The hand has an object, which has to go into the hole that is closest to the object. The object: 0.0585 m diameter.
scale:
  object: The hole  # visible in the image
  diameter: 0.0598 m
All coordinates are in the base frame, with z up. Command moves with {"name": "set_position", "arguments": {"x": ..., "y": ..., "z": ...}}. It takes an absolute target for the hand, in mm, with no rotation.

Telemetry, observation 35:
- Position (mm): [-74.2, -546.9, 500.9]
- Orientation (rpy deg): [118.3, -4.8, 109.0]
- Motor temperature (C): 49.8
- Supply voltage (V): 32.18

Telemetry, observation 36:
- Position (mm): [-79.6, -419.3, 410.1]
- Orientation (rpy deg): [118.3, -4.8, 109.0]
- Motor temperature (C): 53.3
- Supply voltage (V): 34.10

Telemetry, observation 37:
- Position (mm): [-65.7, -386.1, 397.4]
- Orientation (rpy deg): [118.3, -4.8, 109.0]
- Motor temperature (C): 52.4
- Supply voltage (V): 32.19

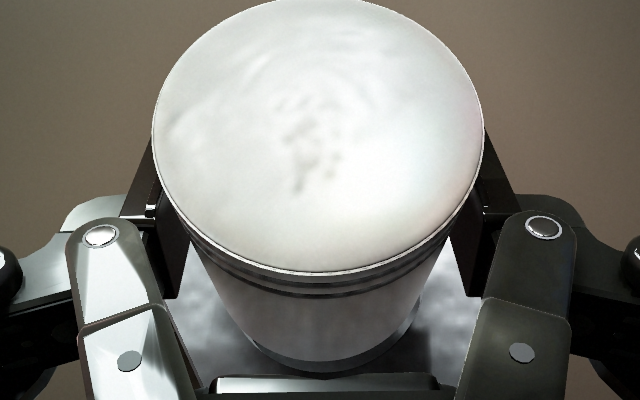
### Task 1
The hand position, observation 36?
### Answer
[-79.6, -419.3, 410.1]
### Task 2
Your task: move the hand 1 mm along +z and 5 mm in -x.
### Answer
{"name": "set_position", "arguments": {"x": -70.7, "y": -386.1, "z": 398.4}}
